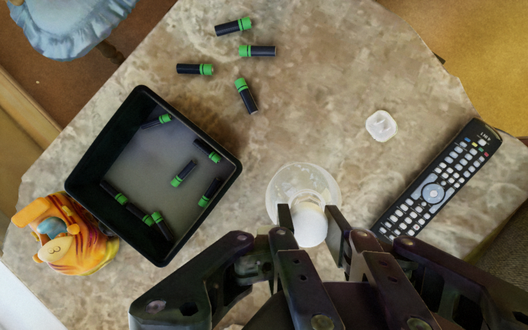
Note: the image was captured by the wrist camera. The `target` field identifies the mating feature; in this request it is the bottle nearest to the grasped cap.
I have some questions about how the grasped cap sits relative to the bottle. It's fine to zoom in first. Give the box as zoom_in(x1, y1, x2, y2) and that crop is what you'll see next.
zoom_in(270, 160, 370, 260)
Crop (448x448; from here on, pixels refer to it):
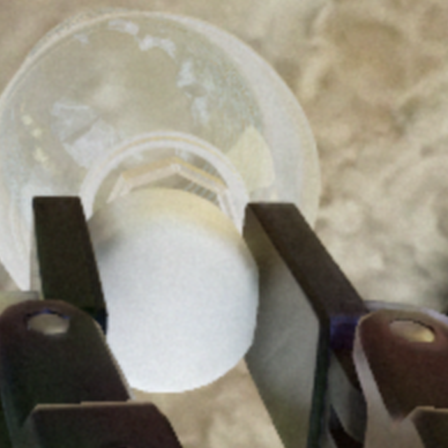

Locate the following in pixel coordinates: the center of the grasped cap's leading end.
(156, 275)

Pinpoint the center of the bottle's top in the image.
(172, 236)

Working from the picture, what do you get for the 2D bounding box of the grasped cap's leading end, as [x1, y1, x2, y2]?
[63, 187, 249, 361]

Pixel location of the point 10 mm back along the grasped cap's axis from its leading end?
(168, 306)

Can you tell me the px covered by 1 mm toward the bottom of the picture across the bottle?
6.7

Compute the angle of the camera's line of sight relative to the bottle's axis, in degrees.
12.9 degrees

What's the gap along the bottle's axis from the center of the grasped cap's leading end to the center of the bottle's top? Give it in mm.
Can't tell exactly when looking along the axis: probably 0 to 9 mm. A side view would help.

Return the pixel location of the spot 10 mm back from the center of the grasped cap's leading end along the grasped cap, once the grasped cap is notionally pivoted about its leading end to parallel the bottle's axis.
(162, 293)

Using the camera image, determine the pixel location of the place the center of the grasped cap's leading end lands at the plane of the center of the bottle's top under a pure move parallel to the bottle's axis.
(153, 266)

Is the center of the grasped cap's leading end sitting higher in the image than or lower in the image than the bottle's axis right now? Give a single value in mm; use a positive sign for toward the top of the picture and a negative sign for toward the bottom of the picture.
-4.6

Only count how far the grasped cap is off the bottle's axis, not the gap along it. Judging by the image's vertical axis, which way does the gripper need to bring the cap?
Up

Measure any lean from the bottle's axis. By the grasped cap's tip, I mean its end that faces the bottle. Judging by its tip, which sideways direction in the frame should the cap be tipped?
Right

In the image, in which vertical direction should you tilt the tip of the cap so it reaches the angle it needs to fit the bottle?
Down

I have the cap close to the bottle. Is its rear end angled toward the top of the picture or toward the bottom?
Bottom
